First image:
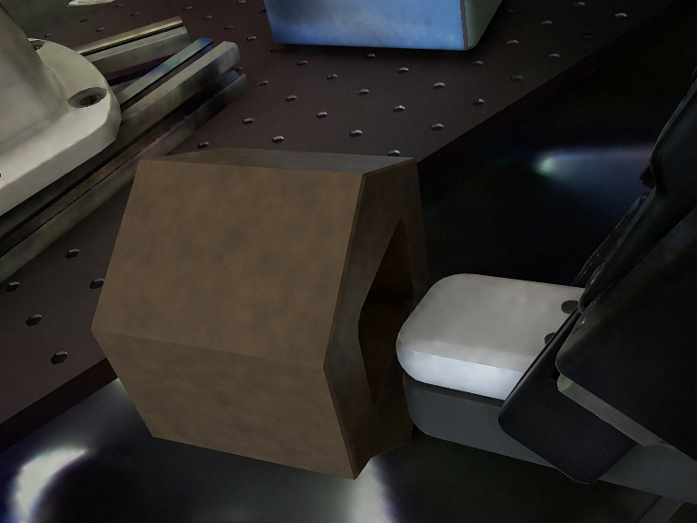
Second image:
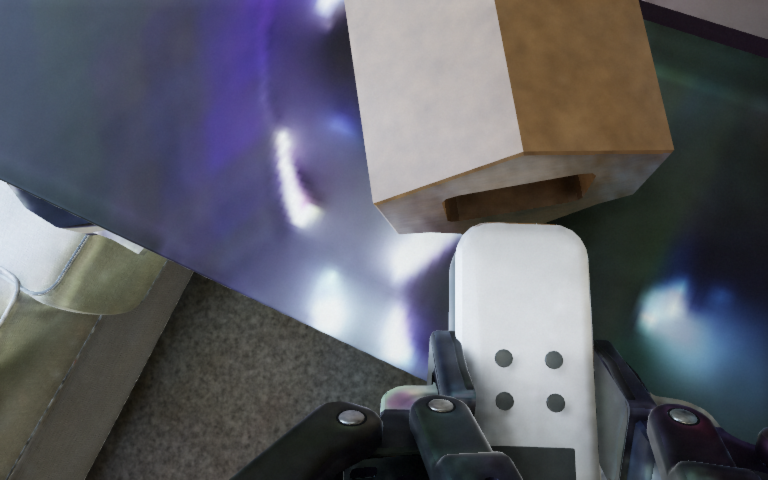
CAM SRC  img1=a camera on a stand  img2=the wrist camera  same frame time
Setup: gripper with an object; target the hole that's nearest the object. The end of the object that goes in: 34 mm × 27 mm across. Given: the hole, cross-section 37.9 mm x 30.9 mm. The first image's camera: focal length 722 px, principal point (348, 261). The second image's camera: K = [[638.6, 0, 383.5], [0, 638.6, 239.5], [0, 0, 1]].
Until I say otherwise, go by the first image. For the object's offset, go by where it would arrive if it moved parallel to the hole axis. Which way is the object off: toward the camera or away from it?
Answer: Away from the camera, 6.9 mm.
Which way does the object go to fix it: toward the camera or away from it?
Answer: Toward the camera, 6.9 mm.
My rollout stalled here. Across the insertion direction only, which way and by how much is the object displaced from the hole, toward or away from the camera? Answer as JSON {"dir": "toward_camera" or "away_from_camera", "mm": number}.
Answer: {"dir": "away_from_camera", "mm": 6.9}
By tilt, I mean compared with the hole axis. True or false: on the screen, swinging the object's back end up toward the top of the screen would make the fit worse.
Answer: False
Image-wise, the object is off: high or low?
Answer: Low
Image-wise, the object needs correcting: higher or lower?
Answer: Higher
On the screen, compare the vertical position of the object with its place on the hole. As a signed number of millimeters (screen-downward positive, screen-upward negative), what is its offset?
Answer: +7.8 mm
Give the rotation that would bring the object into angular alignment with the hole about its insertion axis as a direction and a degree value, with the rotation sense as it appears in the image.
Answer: anticlockwise 9 deg
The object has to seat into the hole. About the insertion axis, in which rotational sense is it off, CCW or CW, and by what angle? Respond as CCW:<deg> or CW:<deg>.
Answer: CW:9
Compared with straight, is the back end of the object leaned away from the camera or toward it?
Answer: Toward the camera
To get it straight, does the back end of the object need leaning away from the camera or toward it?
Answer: Away from the camera
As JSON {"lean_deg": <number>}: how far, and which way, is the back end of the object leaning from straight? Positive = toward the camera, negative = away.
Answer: {"lean_deg": 11}
